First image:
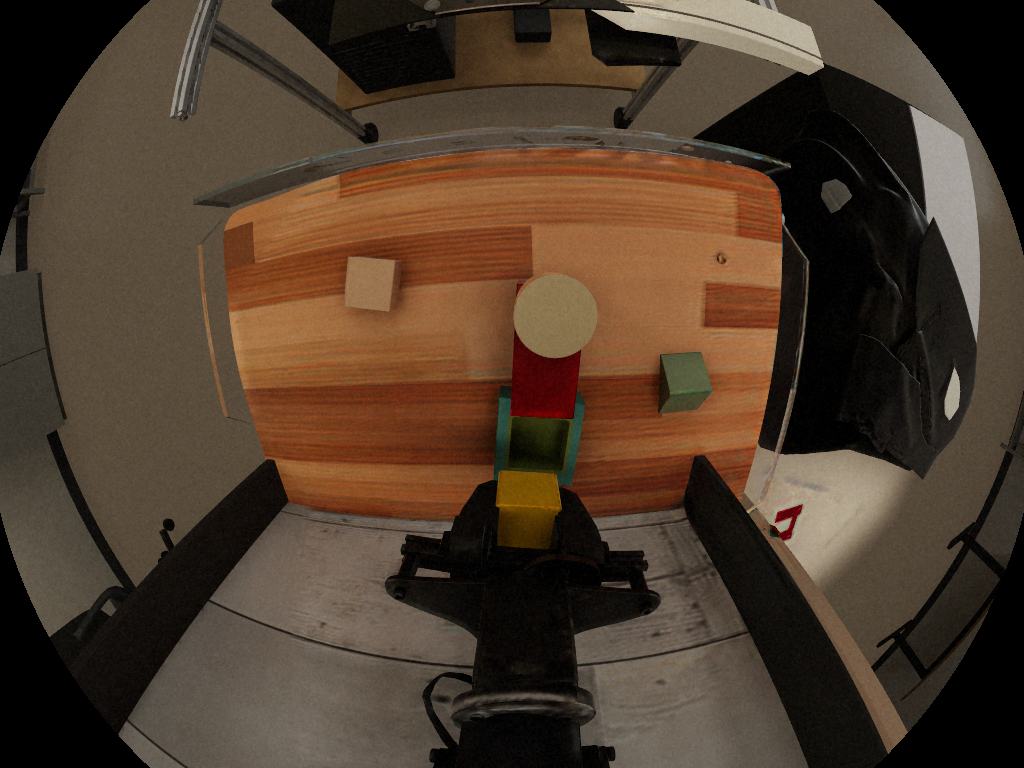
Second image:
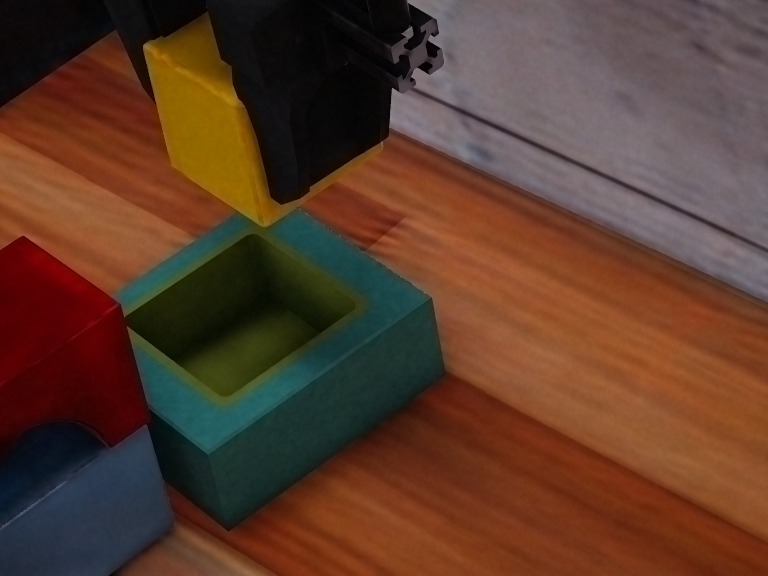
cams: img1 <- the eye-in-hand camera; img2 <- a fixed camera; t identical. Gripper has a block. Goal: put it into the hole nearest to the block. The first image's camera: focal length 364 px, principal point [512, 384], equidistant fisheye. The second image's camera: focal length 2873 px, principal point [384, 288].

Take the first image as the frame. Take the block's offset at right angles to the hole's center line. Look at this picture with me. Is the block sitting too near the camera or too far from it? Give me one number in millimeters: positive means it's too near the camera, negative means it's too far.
-10.7 mm
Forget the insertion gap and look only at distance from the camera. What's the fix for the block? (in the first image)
Move it toward the camera.
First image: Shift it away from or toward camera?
Toward
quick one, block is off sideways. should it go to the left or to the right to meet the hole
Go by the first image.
to the right
